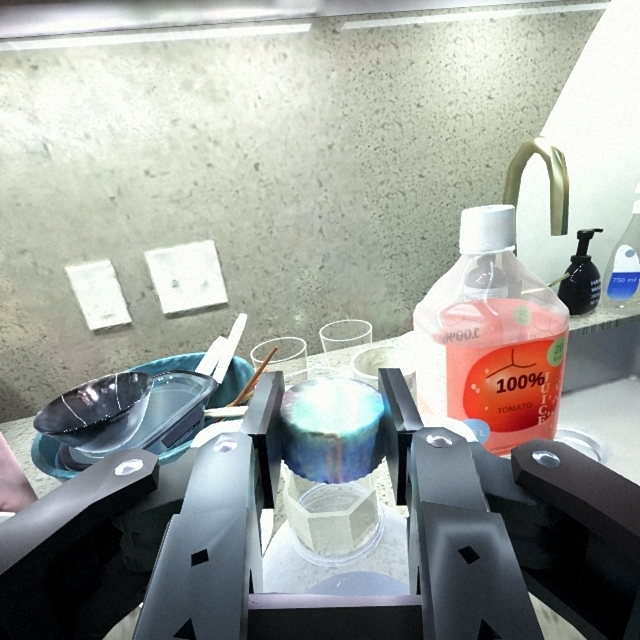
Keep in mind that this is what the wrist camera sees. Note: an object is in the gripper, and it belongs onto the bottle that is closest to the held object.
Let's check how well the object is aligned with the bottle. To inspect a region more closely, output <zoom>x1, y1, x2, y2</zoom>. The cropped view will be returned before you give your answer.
<zoom>240, 350, 450, 560</zoom>
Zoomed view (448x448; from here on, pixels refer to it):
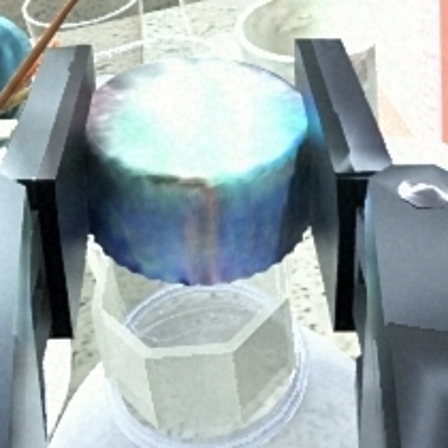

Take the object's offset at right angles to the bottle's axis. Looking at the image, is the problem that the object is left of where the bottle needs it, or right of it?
It's right of it.

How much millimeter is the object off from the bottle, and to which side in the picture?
2.6 mm to the right

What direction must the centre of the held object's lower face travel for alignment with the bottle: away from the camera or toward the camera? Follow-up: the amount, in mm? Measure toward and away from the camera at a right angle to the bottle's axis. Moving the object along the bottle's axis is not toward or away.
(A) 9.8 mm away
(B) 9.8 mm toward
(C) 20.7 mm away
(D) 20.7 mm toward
B

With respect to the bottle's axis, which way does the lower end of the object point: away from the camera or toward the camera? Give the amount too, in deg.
toward, 1 deg

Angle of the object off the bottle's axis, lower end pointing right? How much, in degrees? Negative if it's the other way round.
-6

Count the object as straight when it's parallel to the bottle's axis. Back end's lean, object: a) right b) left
a

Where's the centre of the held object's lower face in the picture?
(197, 202)

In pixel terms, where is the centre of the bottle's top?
(189, 272)

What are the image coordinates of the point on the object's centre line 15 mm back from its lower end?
(195, 114)

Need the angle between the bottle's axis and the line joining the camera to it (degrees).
46 deg

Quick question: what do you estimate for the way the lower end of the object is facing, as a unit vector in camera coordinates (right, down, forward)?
[0.03, 0.95, 0.32]

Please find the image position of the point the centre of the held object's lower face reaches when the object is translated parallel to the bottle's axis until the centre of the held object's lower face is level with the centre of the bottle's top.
(199, 220)

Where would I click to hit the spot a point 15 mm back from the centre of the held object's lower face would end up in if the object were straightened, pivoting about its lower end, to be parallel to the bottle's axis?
(184, 117)

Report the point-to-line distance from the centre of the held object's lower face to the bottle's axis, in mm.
10.2 mm
